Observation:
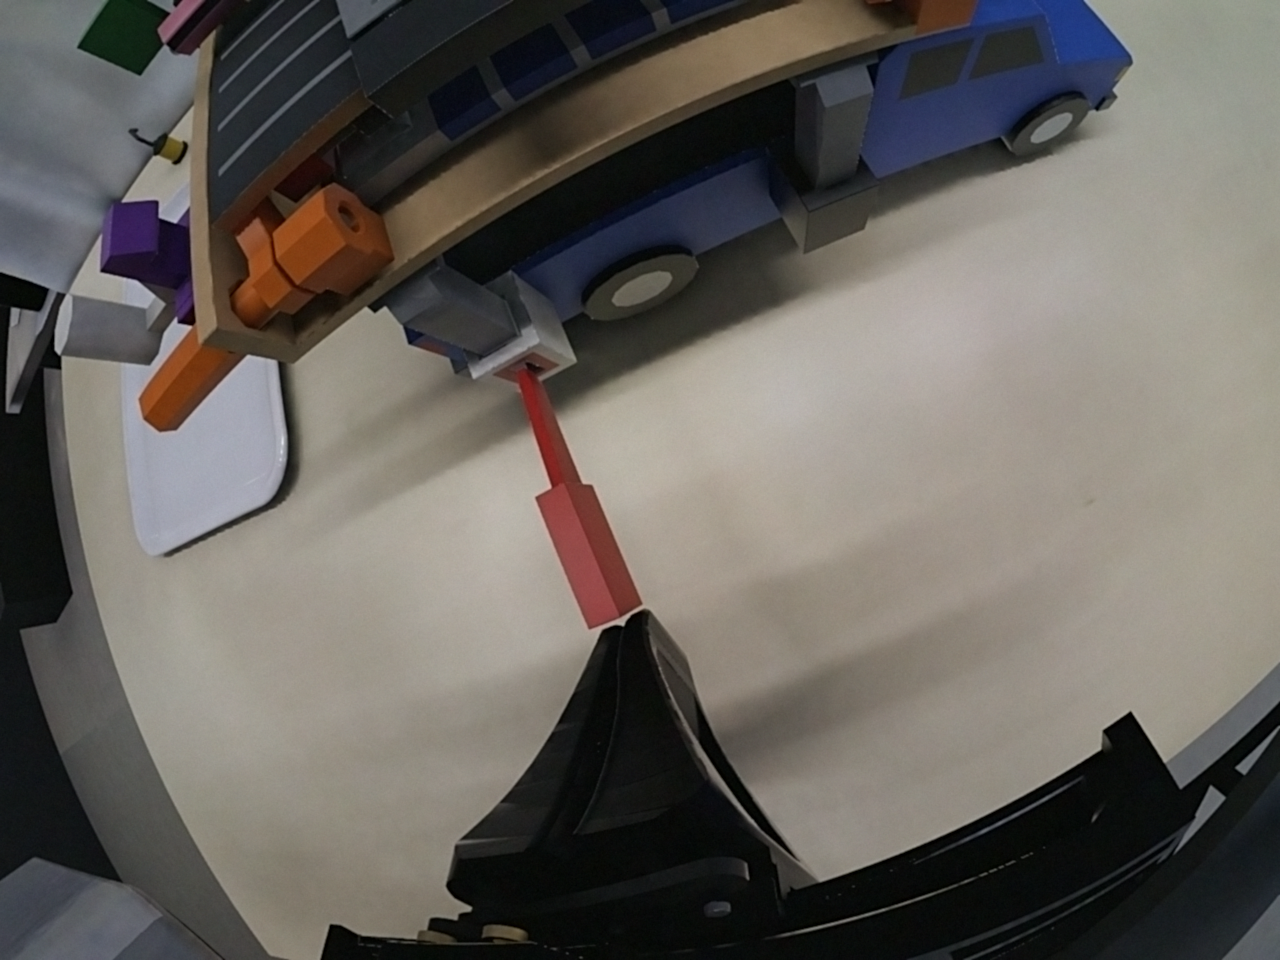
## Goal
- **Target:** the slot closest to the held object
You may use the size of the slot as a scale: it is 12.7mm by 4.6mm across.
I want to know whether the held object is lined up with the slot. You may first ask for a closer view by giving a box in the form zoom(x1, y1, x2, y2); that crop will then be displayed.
zoom(440, 290, 610, 460)
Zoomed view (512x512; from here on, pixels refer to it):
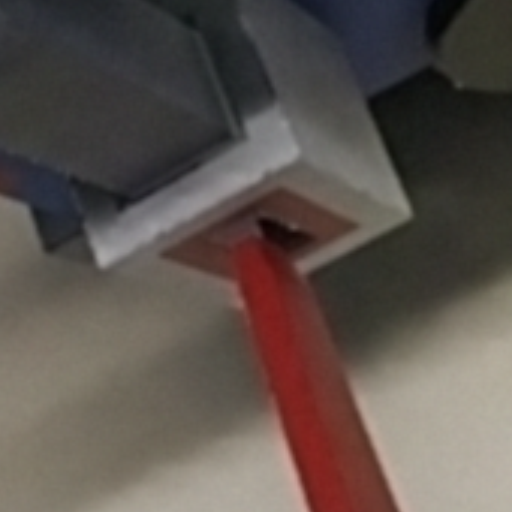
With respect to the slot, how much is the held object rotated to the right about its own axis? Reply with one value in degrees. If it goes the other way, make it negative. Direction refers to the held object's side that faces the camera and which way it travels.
-3
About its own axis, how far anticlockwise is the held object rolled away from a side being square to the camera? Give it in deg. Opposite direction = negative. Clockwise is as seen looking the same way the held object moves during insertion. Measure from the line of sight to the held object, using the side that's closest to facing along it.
22
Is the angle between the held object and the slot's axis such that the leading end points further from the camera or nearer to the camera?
further
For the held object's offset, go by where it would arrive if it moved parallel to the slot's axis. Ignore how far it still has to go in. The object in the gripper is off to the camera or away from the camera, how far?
To the camera, 6 mm.
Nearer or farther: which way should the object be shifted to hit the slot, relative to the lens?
Farther
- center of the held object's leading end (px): (256, 243)
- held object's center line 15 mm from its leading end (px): (311, 383)
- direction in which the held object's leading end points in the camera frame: [-0.39, -0.91, 0.16]
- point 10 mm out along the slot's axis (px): (298, 330)
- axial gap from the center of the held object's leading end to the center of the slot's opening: 2 mm
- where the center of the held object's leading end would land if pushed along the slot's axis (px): (248, 221)
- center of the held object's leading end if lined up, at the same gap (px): (271, 260)
